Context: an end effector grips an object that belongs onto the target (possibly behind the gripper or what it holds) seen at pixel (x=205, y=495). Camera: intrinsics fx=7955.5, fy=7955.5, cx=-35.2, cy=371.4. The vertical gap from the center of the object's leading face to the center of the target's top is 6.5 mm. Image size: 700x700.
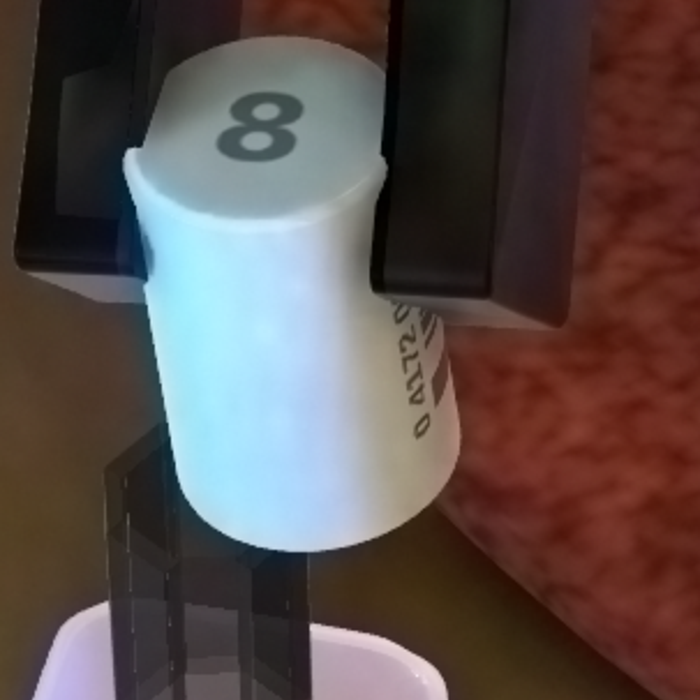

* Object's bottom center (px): (318, 450)
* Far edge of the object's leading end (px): (316, 351)
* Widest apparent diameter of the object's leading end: 287 px
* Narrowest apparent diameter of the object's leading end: 200 px
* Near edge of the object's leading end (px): (321, 553)
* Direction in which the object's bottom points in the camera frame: [0.15, 0.71, 0.69]
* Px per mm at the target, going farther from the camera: 12.0
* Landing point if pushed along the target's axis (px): (320, 518)
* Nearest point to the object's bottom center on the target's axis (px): (203, 427)
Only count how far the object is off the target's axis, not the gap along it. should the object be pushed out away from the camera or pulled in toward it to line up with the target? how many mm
pushed out away from the camera, 2.2 mm
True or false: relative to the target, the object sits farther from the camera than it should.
False
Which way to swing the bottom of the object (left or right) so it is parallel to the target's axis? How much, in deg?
Left, 6°
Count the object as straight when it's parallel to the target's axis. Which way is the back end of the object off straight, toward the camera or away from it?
Away from the camera, by 4°.
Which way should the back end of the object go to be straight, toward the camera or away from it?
Toward the camera, by 4°.
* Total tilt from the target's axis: 8°
